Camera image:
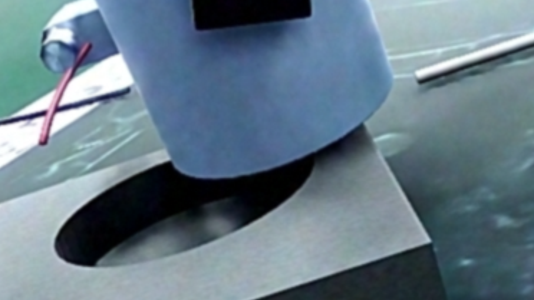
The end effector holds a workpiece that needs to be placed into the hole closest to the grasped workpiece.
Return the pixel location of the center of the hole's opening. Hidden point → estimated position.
[182, 198]
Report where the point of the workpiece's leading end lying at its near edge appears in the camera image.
[302, 158]
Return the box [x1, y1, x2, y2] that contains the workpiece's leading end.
[172, 59, 394, 180]
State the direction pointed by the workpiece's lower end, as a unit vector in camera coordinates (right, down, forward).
[0.36, 0.80, 0.49]
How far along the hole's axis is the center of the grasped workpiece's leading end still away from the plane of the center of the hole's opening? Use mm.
3.8 mm
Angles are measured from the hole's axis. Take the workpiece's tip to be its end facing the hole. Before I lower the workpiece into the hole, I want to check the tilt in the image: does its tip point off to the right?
Yes
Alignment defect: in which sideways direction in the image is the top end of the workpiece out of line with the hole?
Left
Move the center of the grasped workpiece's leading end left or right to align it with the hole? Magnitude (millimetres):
Left, 27.3 mm
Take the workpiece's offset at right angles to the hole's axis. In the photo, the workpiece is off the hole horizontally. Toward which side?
The right side
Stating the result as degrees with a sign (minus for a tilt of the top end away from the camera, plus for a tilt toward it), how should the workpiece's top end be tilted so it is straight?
-4°
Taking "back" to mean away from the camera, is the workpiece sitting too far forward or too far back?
too far back
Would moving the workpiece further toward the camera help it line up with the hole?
Yes
